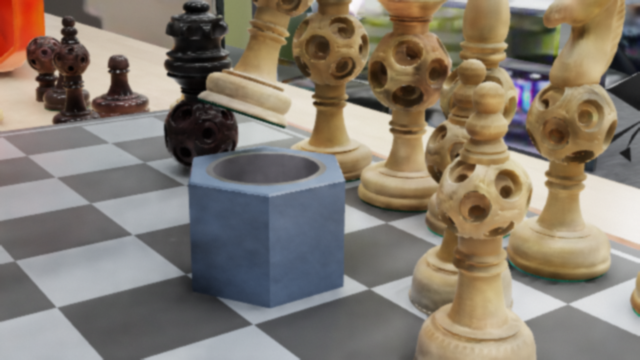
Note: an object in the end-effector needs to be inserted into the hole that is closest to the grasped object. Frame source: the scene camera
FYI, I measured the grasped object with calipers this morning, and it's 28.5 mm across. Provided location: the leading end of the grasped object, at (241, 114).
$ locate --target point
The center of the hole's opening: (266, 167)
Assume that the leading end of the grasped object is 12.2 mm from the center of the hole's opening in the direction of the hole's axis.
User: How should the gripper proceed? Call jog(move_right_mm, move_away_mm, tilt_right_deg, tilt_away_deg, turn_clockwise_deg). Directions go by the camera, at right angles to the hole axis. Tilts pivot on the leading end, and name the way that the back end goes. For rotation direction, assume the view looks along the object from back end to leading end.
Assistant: jog(7.1, -16.0, -19, -13, 0)
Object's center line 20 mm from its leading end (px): (261, 52)
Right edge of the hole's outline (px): (319, 166)
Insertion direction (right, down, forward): [-0.01, 0.95, 0.30]
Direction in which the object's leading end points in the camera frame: [-0.31, 0.95, 0.04]
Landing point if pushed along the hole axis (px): (242, 153)
